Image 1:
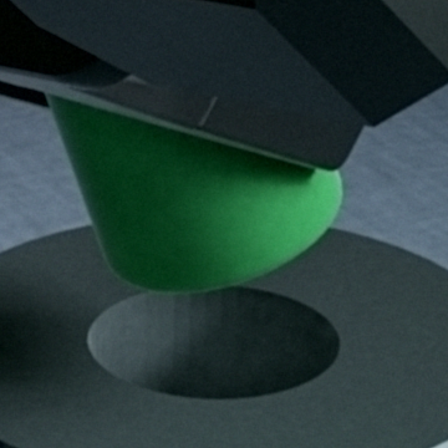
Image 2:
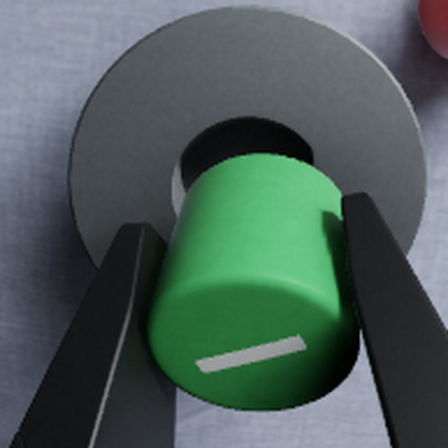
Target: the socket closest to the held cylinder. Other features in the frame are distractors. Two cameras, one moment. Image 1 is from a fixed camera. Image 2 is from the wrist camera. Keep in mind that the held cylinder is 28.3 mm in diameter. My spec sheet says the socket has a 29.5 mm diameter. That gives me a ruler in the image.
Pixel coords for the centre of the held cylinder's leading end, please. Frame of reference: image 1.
(224, 227)

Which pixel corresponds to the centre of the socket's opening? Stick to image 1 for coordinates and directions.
(213, 340)

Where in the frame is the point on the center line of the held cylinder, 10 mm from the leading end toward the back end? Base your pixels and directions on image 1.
(200, 154)

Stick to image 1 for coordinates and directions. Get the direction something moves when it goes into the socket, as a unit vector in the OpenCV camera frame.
[0.03, 0.90, 0.44]

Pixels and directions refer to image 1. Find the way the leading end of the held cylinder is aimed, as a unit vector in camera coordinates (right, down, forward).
[0.33, 0.82, 0.47]

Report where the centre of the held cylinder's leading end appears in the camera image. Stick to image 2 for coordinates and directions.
(265, 223)

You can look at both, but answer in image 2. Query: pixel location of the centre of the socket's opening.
(248, 192)

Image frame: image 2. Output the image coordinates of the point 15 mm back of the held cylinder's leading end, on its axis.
(258, 283)

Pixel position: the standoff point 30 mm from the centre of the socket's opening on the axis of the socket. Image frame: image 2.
(251, 251)

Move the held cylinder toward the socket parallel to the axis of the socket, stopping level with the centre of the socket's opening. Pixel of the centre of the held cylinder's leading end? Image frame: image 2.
(261, 195)

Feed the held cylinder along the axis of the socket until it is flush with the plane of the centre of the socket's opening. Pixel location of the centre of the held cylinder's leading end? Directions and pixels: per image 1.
(221, 350)

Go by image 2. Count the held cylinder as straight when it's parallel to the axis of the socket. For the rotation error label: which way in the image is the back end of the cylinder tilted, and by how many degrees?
Left, 7.5°

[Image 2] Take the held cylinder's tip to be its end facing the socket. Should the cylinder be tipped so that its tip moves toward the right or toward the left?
Its tip should move toward the left.

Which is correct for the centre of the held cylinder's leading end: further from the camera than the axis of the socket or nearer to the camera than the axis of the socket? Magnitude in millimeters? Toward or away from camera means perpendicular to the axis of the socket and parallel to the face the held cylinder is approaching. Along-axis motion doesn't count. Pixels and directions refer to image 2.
0.9 mm further

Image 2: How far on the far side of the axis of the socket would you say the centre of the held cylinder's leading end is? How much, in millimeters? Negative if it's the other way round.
0.9

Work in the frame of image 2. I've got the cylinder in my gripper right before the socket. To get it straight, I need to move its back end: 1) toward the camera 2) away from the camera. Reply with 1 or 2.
1

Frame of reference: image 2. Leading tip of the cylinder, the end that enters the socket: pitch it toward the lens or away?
Away

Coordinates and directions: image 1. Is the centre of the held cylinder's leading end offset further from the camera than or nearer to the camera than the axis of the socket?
Nearer
